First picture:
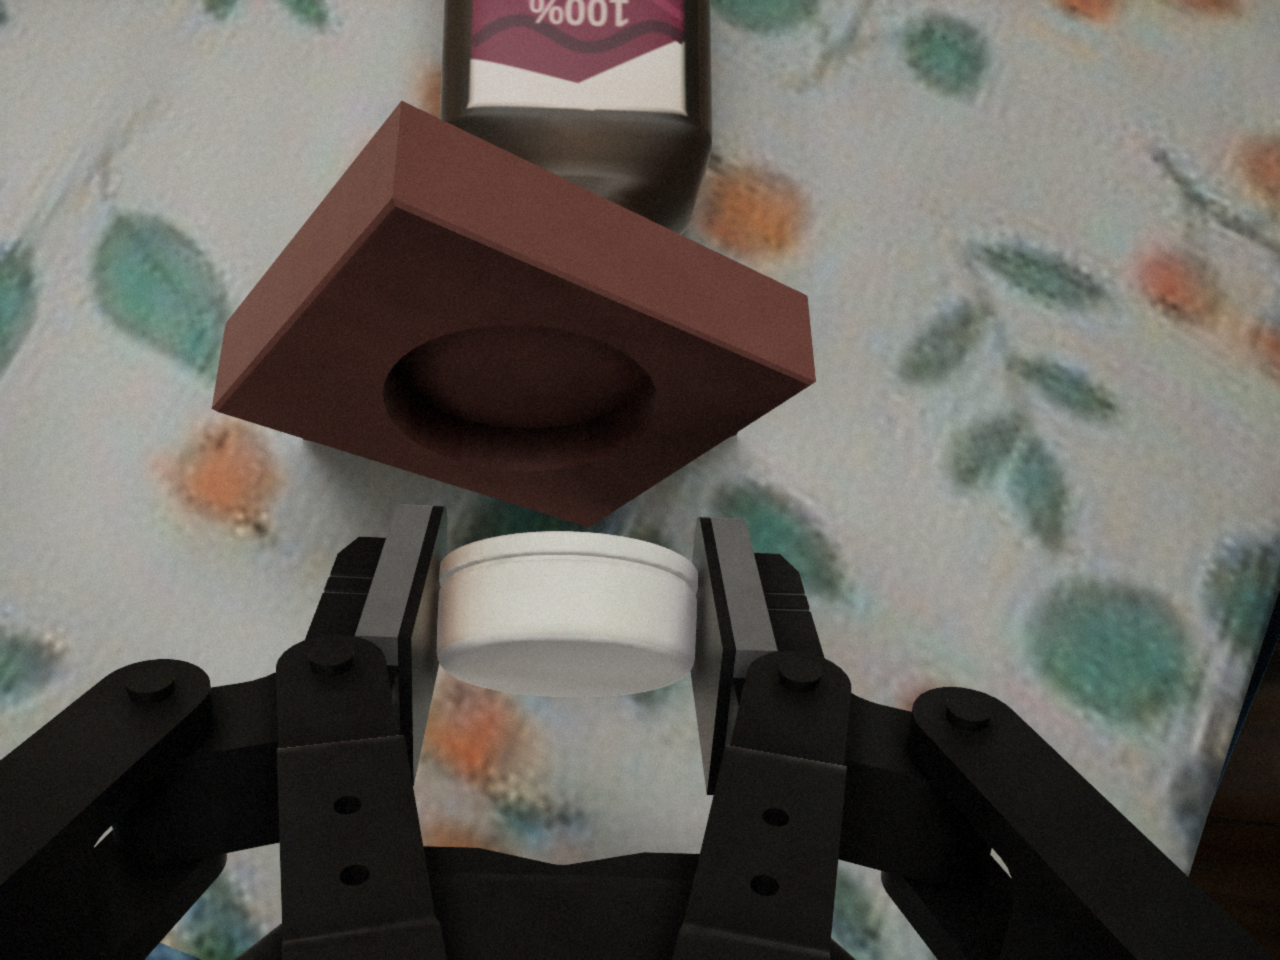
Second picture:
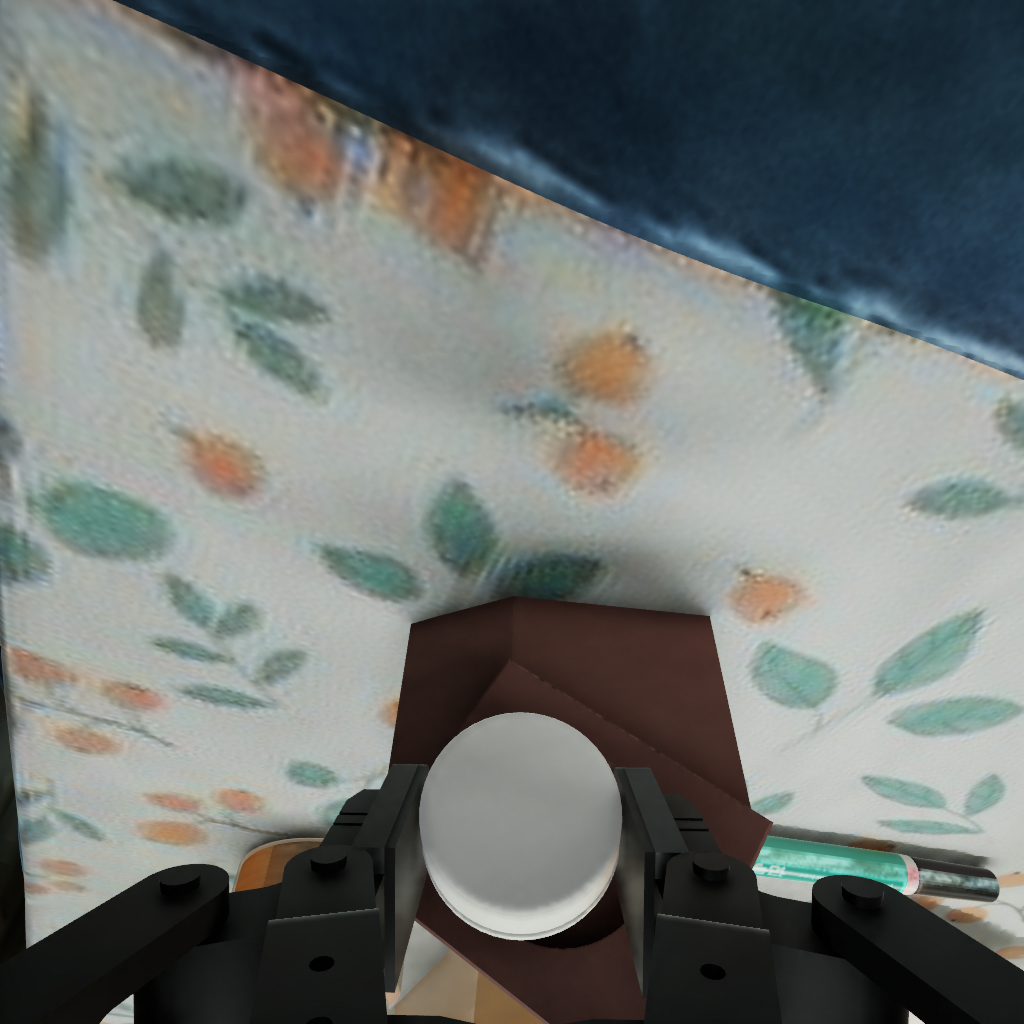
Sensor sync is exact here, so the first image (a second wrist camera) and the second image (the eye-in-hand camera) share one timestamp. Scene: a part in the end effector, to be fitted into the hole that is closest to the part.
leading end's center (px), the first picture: (569, 573)
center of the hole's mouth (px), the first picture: (521, 404)
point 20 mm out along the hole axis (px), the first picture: (518, 517)
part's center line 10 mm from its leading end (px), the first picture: (566, 641)
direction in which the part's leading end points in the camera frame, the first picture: [0.01, -0.93, 0.38]
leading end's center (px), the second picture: (521, 830)
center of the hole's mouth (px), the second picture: (559, 839)
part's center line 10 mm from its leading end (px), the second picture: (520, 812)
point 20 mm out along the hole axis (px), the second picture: (560, 821)
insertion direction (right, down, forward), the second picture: [0.04, 0.54, 0.84]
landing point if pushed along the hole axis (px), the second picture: (525, 856)
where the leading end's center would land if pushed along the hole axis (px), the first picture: (570, 393)
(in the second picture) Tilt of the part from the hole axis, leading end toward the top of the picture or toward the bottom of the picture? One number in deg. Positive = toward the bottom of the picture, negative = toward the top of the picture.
7
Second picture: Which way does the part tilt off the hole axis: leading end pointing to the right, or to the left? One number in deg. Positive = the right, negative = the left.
-1
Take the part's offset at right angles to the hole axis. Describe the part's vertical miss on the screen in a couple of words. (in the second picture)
Too far down
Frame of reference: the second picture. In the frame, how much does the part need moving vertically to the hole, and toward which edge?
3.5 mm, toward the top edge
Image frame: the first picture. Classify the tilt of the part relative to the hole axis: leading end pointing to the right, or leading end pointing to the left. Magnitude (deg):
1° right
